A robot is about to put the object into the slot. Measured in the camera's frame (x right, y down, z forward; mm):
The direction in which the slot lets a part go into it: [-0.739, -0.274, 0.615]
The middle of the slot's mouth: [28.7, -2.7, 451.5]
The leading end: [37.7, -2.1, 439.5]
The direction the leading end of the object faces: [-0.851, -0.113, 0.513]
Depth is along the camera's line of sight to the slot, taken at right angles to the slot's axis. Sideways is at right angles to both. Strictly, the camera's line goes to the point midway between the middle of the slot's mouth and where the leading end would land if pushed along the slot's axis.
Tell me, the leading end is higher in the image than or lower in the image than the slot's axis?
Higher

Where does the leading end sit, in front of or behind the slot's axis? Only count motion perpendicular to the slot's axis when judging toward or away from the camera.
In front

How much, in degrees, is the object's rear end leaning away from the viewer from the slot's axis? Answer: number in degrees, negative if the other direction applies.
7

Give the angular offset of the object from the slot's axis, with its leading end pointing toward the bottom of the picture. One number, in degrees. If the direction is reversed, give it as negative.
11
